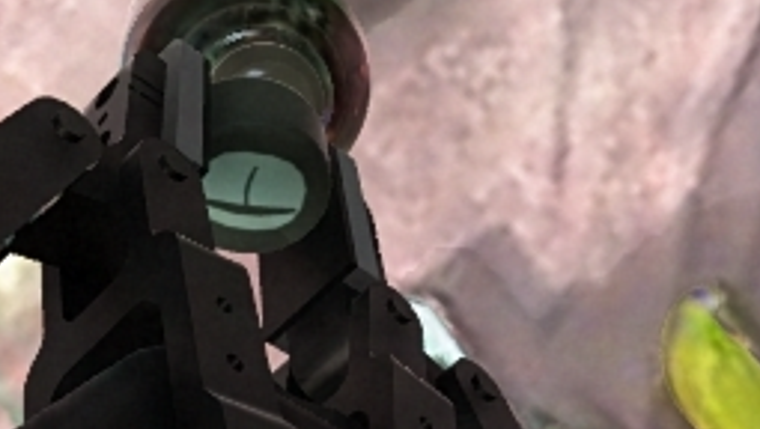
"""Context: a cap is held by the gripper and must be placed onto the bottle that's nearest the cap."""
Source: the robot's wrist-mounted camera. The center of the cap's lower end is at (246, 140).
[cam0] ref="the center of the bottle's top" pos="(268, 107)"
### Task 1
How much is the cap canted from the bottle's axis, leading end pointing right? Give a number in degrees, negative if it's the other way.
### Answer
3

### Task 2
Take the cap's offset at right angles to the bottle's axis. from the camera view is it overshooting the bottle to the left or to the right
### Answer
to the left

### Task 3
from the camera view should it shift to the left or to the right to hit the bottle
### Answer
to the right

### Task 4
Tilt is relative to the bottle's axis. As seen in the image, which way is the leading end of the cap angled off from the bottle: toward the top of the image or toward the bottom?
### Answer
top

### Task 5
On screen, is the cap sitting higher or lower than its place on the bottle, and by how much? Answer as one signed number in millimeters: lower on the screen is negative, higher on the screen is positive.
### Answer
-2.1 mm

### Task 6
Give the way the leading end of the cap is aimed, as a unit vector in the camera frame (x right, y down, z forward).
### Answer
[-0.08, -0.50, 0.86]

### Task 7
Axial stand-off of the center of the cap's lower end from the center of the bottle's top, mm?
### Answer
Hard to tell when looking along the axis: roughly 16 to 42 mm. A look from the side would help.

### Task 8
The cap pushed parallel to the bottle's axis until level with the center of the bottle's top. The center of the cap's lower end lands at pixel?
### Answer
(232, 117)

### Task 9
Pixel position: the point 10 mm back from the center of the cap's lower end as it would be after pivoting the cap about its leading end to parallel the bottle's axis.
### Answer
(251, 148)
